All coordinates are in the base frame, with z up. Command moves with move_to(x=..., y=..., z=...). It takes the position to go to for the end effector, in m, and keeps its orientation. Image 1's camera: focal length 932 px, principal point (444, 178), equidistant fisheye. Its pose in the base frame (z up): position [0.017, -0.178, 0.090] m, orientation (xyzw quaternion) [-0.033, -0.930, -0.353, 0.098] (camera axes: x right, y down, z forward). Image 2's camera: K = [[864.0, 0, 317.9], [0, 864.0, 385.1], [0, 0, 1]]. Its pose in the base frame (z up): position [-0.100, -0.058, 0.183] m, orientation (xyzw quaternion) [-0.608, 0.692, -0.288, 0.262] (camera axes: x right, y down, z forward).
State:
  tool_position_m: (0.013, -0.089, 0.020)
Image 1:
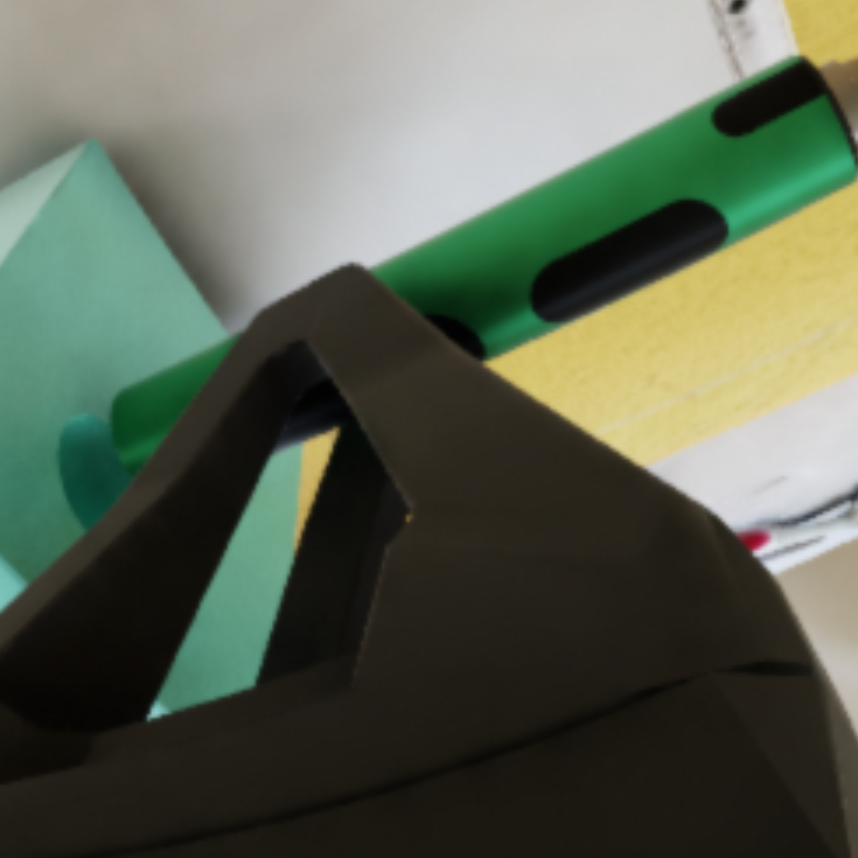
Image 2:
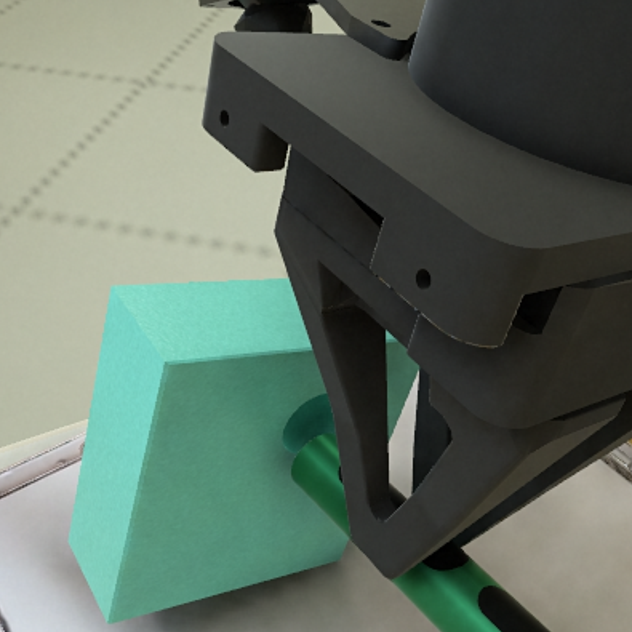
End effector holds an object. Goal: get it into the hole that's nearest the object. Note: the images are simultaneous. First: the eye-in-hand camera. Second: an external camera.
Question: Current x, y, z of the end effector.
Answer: (0.013, -0.089, 0.020)
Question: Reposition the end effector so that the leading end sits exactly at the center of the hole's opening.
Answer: move_to(x=0.019, y=-0.090, z=0.026)
